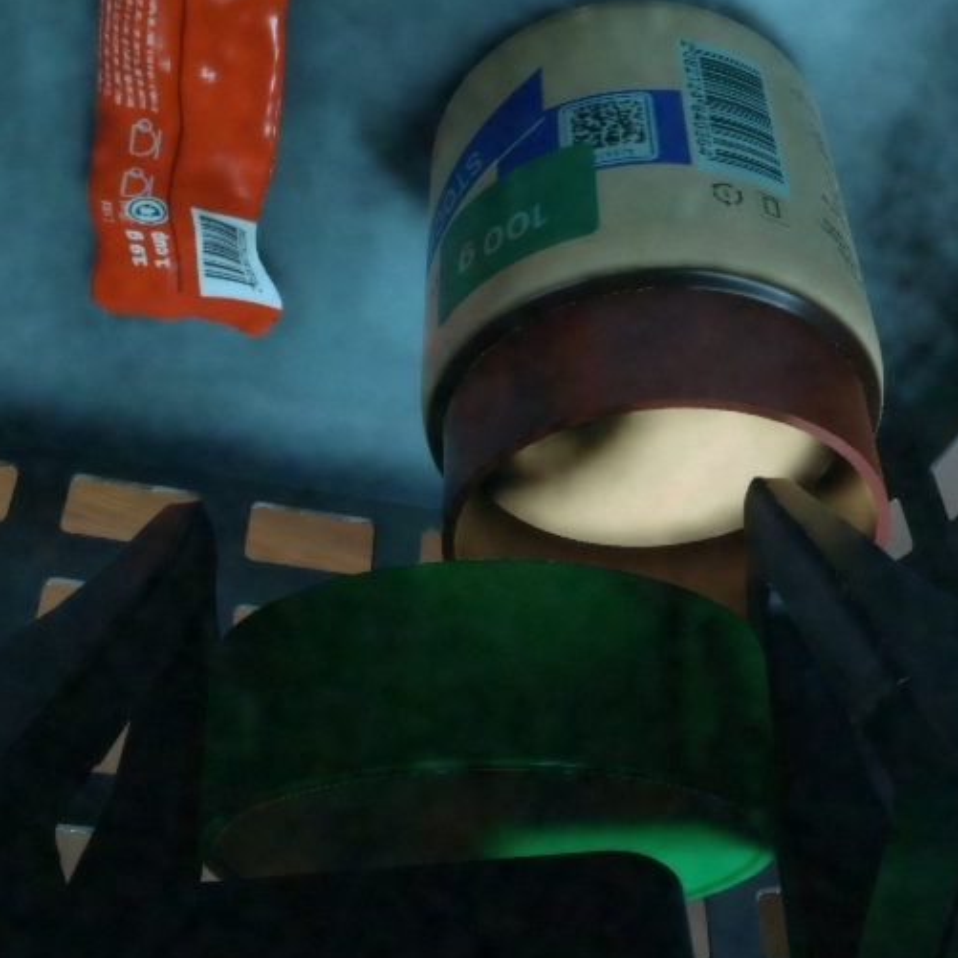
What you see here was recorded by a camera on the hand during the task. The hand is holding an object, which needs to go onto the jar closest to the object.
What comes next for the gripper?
Tilt the object's tail end 9° toward the viewer, pivoting on its leading end. Move the object 22.8 mm to the right and 4.3 mm away from the viewer. Then slide it straight on.

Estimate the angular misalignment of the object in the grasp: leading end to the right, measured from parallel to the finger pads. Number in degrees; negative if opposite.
0

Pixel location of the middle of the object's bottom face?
[488, 680]

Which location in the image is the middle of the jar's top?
[664, 546]

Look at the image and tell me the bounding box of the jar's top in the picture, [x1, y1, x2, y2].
[442, 400, 888, 663]

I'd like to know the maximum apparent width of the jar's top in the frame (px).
447 px

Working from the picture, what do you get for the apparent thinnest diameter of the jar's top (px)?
260 px

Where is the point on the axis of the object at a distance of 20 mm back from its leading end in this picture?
[490, 850]

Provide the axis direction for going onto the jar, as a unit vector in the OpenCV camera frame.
[-0.01, -0.73, 0.69]

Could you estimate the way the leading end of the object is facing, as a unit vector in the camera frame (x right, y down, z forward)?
[-0.02, -0.82, 0.57]

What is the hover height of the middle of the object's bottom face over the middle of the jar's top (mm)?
21.5 mm

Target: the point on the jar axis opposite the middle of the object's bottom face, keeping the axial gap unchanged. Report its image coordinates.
[678, 691]

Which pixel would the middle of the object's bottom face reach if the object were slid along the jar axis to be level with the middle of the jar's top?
[489, 534]
